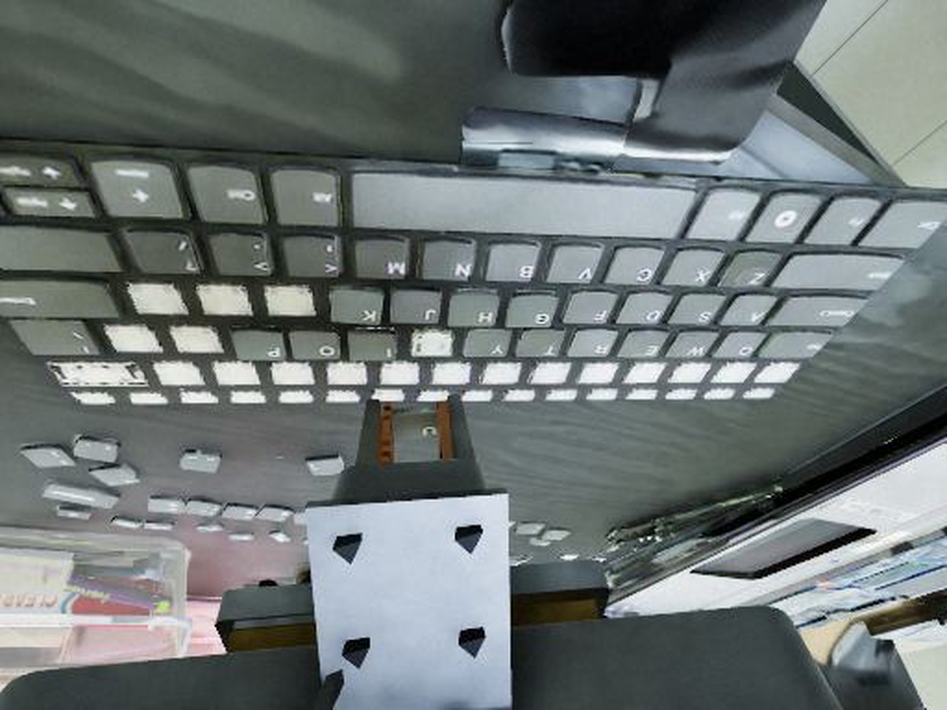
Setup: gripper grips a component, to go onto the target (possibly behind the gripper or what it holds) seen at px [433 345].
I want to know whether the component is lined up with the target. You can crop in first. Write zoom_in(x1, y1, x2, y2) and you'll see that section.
zoom_in(310, 300, 510, 500)
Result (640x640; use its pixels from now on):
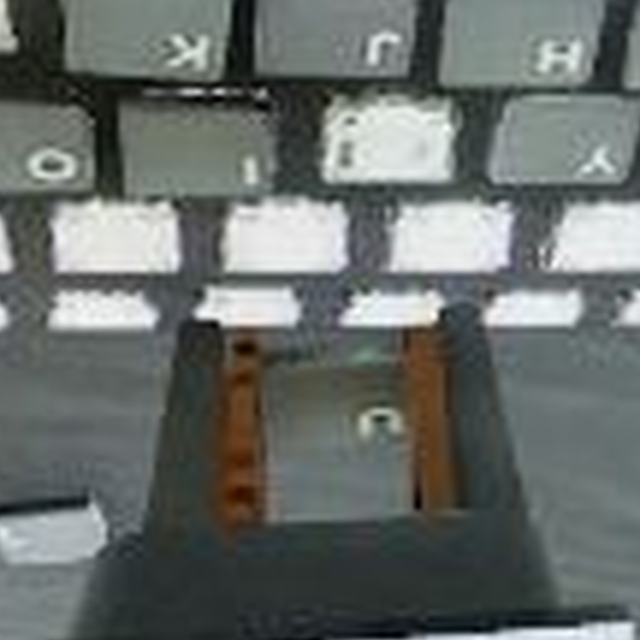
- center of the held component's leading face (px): (334, 388)
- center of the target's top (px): (392, 146)
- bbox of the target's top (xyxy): [324, 106, 462, 184]
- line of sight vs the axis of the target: 52 deg
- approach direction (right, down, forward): [-0.09, -0.79, 0.60]
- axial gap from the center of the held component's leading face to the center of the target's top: 32.4 mm
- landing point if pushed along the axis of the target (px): (324, 120)
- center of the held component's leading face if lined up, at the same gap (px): (408, 411)

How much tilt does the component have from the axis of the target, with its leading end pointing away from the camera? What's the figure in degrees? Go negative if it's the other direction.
0

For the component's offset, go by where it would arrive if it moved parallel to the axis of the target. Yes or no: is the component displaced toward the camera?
Yes

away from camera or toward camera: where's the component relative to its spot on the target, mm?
toward camera, 5.0 mm

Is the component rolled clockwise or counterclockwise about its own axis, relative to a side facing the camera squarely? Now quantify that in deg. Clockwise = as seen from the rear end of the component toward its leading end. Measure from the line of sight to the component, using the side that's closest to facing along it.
0 deg

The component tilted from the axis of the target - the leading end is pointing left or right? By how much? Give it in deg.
0 deg
